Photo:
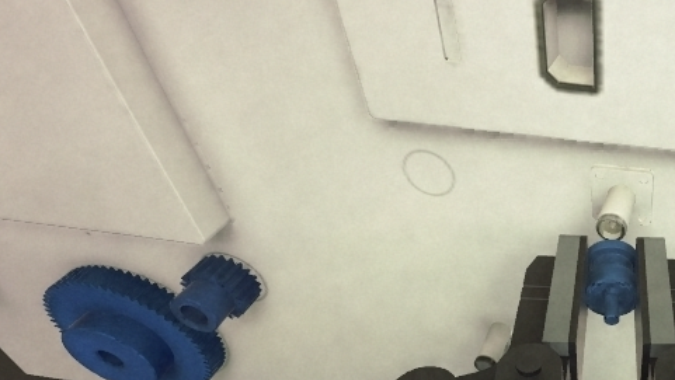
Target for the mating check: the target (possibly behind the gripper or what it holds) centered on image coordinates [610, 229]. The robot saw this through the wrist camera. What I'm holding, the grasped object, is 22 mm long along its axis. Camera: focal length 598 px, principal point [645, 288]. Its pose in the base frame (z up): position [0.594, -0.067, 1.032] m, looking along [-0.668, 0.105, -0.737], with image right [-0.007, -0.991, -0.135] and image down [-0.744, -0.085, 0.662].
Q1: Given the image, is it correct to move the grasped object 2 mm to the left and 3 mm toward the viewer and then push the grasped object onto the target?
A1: No. Swing the grasped object's back end 10° to the left, pivoting on its leading end. Then make that move, and push it straight on.
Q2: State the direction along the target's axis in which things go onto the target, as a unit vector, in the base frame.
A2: [0.00, 0.00, -1.00]
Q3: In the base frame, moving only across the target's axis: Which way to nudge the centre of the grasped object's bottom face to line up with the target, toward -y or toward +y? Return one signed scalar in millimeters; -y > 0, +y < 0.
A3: -1
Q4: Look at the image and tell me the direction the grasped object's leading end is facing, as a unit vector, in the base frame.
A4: [0.07, 0.16, -0.98]
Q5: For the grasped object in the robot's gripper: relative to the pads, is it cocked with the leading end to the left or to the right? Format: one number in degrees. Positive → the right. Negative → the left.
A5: 0
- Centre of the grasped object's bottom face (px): [611, 257]
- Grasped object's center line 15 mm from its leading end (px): [611, 299]
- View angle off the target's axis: 38°
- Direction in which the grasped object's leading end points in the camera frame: [-0.03, -0.72, 0.70]
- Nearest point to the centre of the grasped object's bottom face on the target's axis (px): [605, 246]
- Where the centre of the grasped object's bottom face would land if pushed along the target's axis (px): [616, 240]
